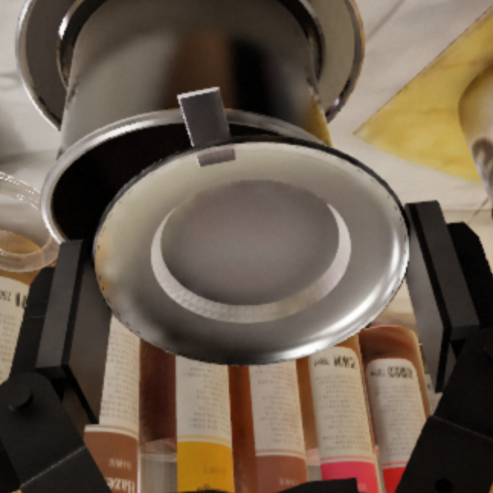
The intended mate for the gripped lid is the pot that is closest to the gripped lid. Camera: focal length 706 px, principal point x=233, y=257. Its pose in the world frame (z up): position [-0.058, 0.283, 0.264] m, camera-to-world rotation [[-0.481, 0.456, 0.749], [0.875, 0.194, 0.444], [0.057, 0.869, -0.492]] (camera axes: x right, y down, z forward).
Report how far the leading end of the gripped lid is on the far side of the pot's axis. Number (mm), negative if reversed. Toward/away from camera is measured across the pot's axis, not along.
-0.9
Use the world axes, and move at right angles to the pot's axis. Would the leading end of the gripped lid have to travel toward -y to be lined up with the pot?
yes
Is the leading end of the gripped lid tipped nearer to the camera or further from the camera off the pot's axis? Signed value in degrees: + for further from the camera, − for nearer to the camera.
16
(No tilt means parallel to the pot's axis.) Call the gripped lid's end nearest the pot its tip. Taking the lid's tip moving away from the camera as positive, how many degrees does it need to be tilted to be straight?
-16°
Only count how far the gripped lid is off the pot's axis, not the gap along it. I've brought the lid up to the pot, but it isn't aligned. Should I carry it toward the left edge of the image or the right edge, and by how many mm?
The left edge, 11.9 mm
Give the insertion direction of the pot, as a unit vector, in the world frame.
[0.00, 0.00, -1.00]
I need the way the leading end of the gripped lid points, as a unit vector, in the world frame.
[0.22, 0.15, -0.96]
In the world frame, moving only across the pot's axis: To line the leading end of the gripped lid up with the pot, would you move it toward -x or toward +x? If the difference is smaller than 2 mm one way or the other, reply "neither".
+x
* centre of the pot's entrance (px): x=198, y=217
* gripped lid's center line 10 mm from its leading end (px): x=251, y=271
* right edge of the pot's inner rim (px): x=342, y=209
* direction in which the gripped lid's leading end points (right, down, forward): [-0.03, -0.70, 0.71]
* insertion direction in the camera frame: [-0.06, -0.87, 0.49]
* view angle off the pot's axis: 57 degrees
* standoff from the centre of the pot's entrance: 8.0 mm
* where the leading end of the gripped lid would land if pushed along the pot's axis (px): x=247, y=213
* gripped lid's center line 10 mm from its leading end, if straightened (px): x=252, y=278
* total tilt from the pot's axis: 16 degrees
